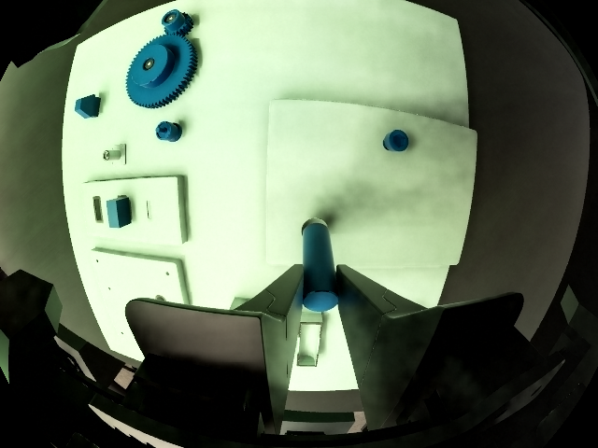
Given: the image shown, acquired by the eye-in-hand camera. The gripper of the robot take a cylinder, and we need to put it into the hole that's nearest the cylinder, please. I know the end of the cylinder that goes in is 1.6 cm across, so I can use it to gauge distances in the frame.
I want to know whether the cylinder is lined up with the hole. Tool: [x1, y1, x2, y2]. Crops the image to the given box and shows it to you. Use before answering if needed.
[250, 200, 380, 330]
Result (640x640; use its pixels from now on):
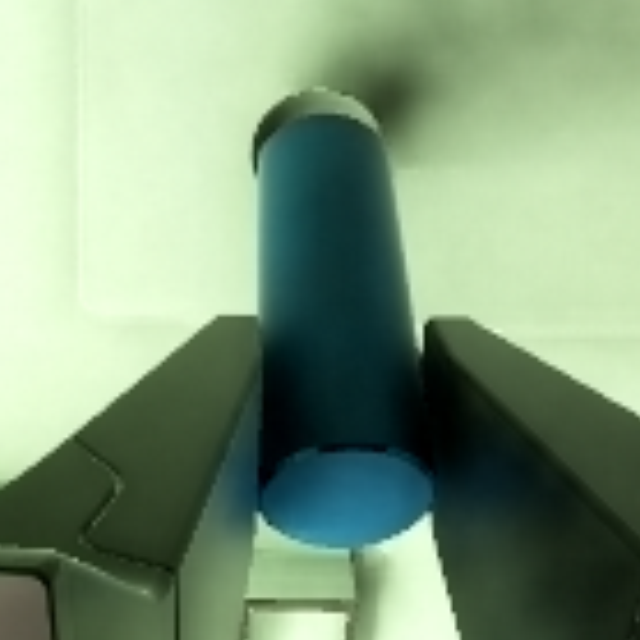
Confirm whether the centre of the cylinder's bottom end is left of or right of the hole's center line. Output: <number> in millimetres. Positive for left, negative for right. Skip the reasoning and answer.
-0.4
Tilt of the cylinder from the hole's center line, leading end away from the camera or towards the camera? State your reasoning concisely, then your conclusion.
Leading end at [324, 165]
30 mm back along its center line: [336, 345]
If it were straight, that would be at [344, 259]
The difference has a component of 89.1 px away from the camera
At about 9.25 px/mm, that's 89.1 / 9.25 = 9.6 mm
Its back end leans asin(9.6 / 30) = 19° that way, so its leading end points towards the camera
=> towards
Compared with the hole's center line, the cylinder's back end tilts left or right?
left
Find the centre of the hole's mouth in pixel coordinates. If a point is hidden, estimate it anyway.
[318, 153]
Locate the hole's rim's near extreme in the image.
[304, 91]
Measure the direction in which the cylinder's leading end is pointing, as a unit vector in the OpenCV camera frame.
[0.02, -0.56, 0.82]
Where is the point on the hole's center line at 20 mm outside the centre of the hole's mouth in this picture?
[328, 205]
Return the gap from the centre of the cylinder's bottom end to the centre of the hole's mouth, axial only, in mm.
8.6 mm
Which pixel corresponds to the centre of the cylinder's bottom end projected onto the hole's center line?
[322, 174]
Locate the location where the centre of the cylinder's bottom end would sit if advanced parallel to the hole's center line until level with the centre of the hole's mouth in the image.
[319, 145]
